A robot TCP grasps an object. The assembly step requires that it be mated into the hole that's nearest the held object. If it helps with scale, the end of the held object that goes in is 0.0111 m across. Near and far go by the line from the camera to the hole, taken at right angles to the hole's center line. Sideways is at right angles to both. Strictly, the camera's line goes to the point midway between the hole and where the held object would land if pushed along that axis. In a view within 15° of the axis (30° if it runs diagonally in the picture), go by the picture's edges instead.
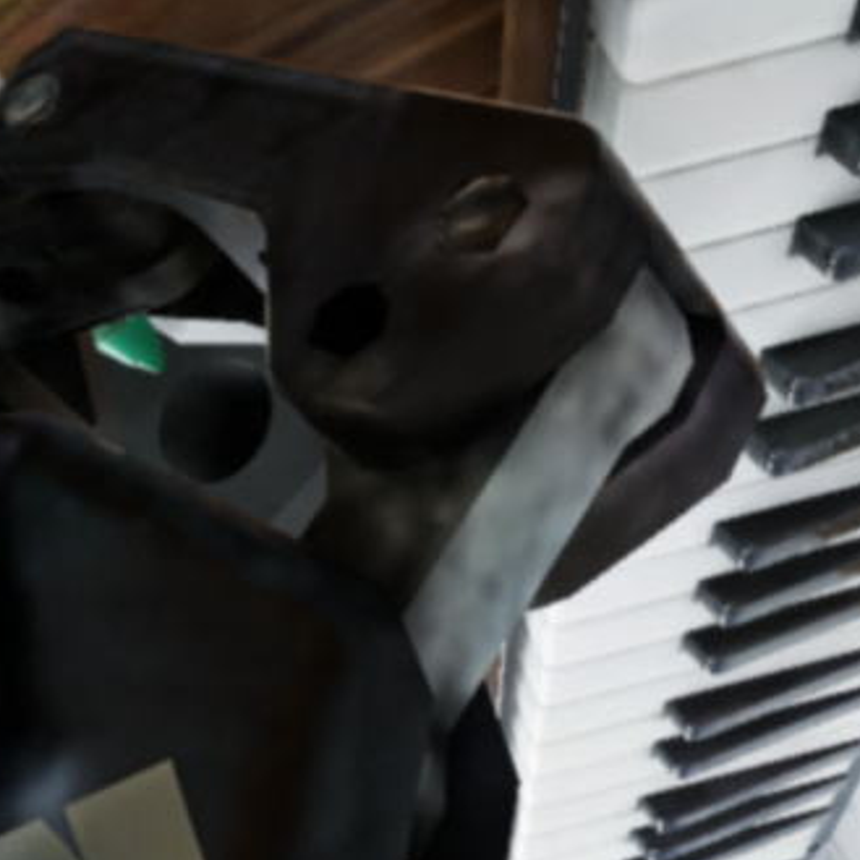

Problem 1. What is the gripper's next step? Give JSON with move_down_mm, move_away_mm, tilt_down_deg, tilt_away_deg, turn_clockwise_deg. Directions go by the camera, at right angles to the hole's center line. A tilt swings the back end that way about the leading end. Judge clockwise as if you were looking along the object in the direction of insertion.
{"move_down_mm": 2.0, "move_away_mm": -9.5, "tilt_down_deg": 9, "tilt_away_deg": -10, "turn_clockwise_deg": 0}

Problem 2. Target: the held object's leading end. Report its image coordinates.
(160, 366)

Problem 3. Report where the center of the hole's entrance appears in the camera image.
(214, 420)

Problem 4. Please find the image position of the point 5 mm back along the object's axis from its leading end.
(138, 344)

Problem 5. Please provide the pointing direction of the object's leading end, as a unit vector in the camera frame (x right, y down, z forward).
[0.58, 0.59, 0.55]

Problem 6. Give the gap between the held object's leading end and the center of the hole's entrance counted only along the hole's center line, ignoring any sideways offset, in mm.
3.2 mm

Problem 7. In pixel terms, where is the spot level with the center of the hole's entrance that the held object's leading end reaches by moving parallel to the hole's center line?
(174, 375)
